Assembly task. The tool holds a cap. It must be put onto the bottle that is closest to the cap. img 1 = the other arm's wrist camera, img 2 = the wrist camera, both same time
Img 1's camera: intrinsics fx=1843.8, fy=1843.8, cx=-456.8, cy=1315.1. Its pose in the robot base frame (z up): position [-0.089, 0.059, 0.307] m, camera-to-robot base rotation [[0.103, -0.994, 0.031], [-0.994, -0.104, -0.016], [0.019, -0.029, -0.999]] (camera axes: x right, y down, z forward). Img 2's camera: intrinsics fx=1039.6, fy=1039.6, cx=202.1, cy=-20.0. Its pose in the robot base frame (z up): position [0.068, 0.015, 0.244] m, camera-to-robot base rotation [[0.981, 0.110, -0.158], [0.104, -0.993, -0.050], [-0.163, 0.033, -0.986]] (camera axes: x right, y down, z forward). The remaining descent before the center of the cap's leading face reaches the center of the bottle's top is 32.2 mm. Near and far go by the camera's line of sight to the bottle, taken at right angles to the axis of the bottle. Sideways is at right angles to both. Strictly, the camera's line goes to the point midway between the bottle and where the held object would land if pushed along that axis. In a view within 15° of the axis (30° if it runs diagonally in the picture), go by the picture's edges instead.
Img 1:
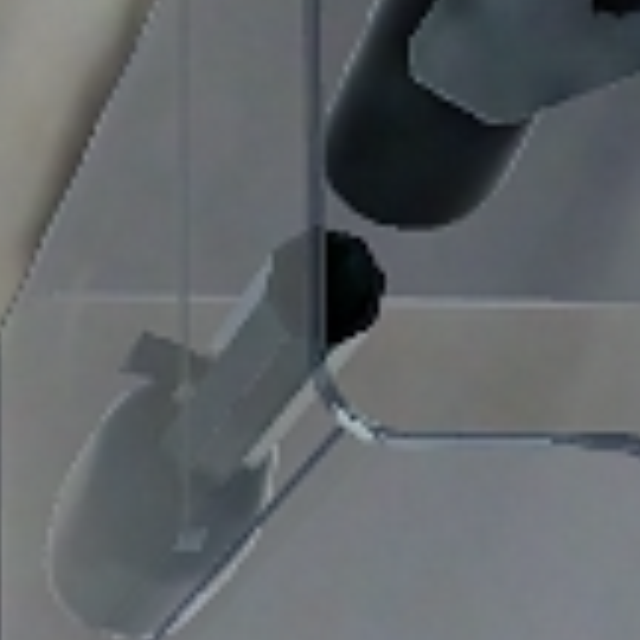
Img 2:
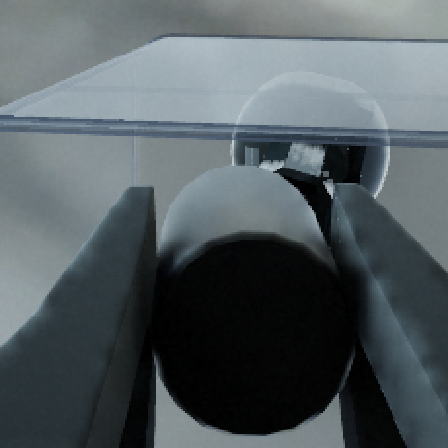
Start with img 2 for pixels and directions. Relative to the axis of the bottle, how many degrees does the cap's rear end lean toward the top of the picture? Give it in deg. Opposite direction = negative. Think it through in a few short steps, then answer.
Leading end at [239, 242]
30 mm back along its center line: [247, 298]
If it were straight, that would be at [202, 324]
The difference has a component of 27.4 px toward the top of the picture
At about 9.66 px/mm, that's 27.4 / 9.66 = 2.8 mm
Its rear end leans asin(2.8 / 30) = 5° that way, so its leading end points toward the bottom of the picture
Answer: +5

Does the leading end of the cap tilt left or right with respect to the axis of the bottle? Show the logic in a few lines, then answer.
Leading end at [239, 242]
30 mm back along its center line: [247, 298]
If it were straight, that would be at [202, 324]
The difference has a component of 44.8 px right
At about 9.69 px/mm, that's 44.8 / 9.69 = 4.6 mm
Its rear end leans asin(4.6 / 30) = 9° that way, so its leading end points left
Answer: left

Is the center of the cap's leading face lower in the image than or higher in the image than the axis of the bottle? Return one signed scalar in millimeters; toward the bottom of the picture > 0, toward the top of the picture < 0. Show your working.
Leading end at [239, 242], bottle at [289, 216]
Gap along the axis ≈ 32.2 mm
Pushed straight on, it lands at [265, 186]
Its miss has a component of 28.5 px toward the top of the picture
Scale that way ≈ 6.15 px/mm
Offset = 28.5 / 6.15 = 4.6 mm
Answer: -4.6
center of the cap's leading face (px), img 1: [413, 149]
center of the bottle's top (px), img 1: [325, 286]
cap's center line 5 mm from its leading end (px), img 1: [431, 112]
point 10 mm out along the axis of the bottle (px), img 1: [361, 238]
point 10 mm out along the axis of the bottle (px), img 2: [284, 232]
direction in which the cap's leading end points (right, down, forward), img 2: [0.01, 0.06, 1.00]
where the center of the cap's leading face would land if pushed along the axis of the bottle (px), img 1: [290, 316]

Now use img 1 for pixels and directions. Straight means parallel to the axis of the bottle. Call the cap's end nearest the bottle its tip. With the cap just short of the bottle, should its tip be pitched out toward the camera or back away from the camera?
Back away from the camera
